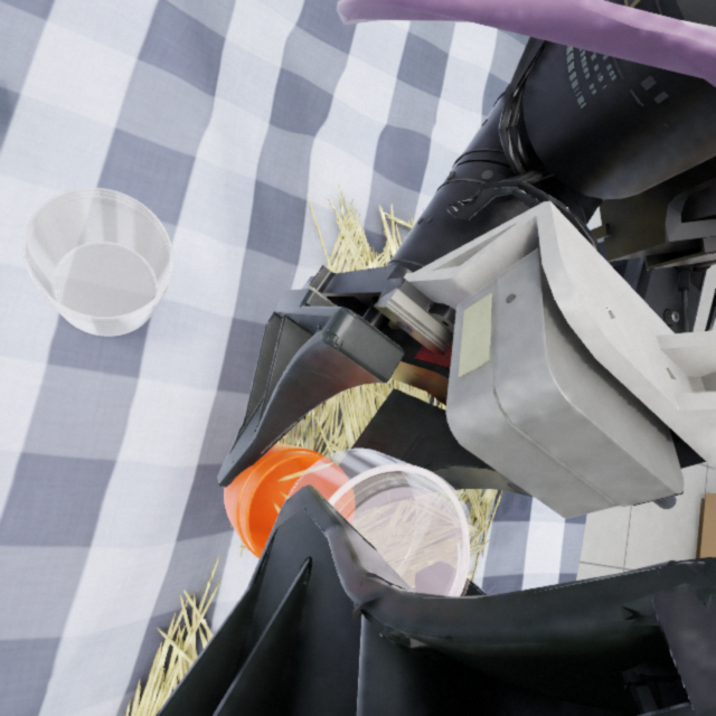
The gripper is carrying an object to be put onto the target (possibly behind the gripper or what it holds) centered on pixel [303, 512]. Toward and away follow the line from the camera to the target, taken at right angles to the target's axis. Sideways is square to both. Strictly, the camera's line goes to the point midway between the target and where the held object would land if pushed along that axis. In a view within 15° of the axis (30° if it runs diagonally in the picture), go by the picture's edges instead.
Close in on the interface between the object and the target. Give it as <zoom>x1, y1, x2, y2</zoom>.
<zoom>170, 360, 480, 670</zoom>
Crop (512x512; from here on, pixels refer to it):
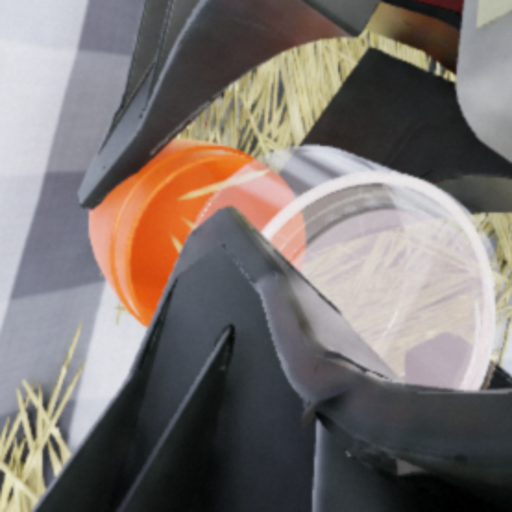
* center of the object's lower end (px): (300, 270)
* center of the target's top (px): (220, 251)
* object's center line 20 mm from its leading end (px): (346, 308)
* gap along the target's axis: 38 mm
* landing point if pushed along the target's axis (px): (230, 230)
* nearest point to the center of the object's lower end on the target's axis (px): (289, 296)
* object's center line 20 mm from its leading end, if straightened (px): (351, 299)
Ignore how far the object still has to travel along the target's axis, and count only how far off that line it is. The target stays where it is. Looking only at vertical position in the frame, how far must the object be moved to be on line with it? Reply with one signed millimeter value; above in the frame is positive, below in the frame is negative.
-5 mm
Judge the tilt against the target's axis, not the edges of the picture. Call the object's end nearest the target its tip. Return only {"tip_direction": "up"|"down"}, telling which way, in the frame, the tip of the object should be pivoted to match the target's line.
{"tip_direction": "down"}
